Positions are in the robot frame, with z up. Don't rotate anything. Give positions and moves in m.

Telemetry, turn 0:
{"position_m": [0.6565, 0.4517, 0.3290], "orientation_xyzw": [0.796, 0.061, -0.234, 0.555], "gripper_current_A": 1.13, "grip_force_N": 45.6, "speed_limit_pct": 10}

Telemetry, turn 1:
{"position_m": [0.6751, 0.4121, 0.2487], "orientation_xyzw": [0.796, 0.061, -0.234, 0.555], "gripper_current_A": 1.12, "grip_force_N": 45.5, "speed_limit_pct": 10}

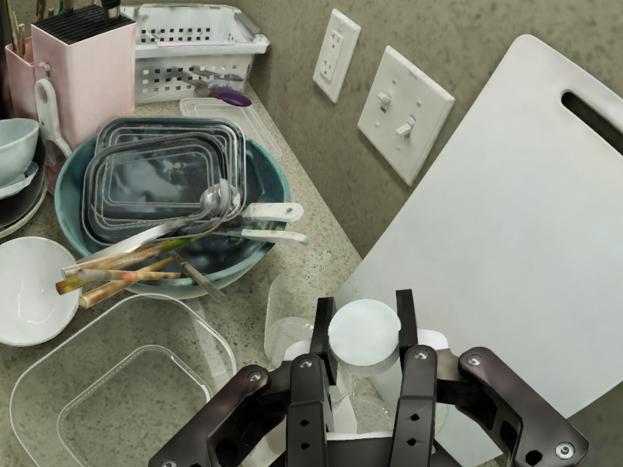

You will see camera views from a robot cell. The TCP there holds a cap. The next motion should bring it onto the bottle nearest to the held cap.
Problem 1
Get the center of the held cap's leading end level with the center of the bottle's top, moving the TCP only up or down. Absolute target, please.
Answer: [0.6751, 0.4121, 0.2105]
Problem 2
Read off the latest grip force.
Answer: 45.5 N
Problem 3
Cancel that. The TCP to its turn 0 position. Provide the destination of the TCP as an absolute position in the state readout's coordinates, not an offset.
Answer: [0.6565, 0.4517, 0.3290]
